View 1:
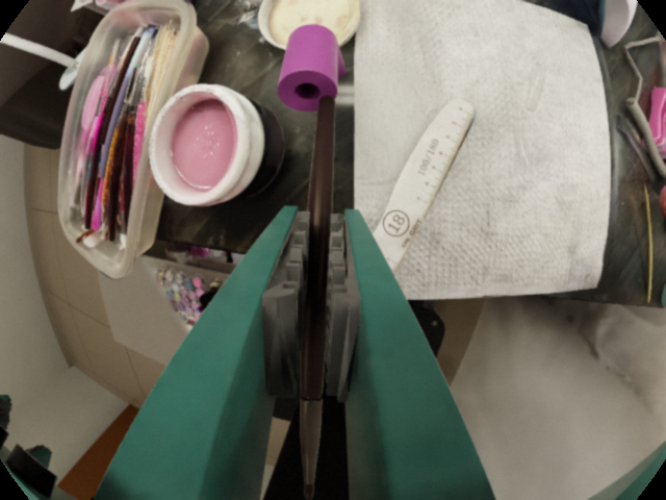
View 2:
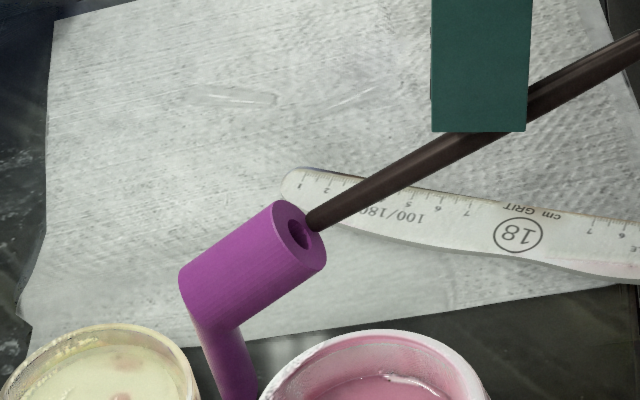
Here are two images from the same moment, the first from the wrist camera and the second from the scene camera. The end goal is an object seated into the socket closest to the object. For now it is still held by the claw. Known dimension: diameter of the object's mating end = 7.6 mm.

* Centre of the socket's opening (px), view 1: (307, 92)
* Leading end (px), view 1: (327, 98)
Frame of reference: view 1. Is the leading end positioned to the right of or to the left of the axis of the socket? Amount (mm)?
Right, 8.0 mm
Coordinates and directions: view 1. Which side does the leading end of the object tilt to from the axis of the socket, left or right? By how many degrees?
Right, 1°
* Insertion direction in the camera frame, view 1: [0.01, -0.97, 0.25]
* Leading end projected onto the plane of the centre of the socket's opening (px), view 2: (308, 224)
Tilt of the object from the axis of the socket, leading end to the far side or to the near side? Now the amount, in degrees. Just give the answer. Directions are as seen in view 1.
Near side, 6°
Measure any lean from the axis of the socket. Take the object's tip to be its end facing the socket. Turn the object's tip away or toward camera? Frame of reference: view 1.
away
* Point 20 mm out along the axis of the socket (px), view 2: (354, 196)
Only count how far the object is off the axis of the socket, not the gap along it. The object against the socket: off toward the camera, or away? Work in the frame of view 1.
away
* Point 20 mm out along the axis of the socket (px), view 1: (303, 130)
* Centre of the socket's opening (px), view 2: (299, 234)
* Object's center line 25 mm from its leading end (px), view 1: (323, 151)
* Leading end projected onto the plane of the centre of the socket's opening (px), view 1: (327, 98)
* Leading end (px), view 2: (309, 224)
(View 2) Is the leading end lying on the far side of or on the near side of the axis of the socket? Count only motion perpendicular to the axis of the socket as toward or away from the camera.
Far side
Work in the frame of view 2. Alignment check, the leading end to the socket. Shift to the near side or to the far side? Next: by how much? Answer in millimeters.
Near side, 8.5 mm
